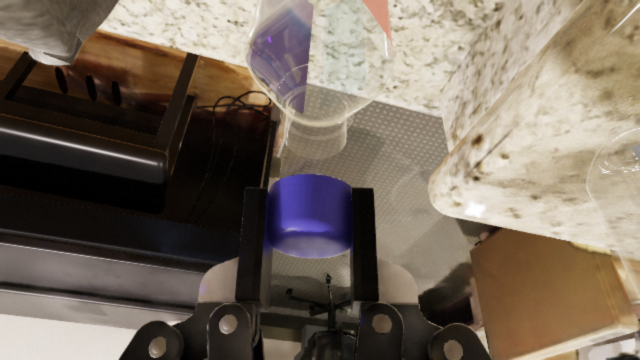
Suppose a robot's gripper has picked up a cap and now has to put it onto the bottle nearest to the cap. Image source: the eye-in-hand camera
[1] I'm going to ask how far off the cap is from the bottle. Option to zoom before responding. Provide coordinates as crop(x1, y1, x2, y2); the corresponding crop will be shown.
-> crop(160, 60, 400, 300)
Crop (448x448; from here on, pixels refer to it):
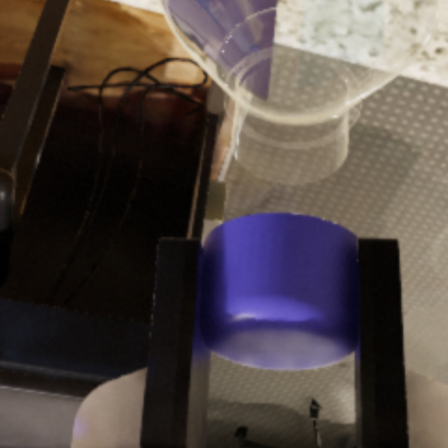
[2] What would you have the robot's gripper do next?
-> Swing the cap's back end 8 degrees toward the camera, pivoting on its leading end. Shift the cap 1.9 mm away from the camera. Then guide it straight on.
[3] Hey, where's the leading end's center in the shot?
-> (284, 251)
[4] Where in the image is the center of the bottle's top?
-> (289, 148)
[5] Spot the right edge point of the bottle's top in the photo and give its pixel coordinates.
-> (348, 151)
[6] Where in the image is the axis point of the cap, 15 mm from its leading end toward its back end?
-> (280, 324)
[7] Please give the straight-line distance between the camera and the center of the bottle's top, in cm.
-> 16.5 cm
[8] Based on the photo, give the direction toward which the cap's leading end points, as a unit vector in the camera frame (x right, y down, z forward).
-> [0.04, -0.88, 0.48]
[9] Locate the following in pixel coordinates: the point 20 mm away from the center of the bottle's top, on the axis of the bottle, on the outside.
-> (284, 222)
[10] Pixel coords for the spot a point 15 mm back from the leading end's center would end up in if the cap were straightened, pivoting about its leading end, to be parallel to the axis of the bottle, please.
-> (280, 319)
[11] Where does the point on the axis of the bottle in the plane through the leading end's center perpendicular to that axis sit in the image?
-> (282, 256)
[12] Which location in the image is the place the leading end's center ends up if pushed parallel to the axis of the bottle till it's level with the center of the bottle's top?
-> (290, 142)
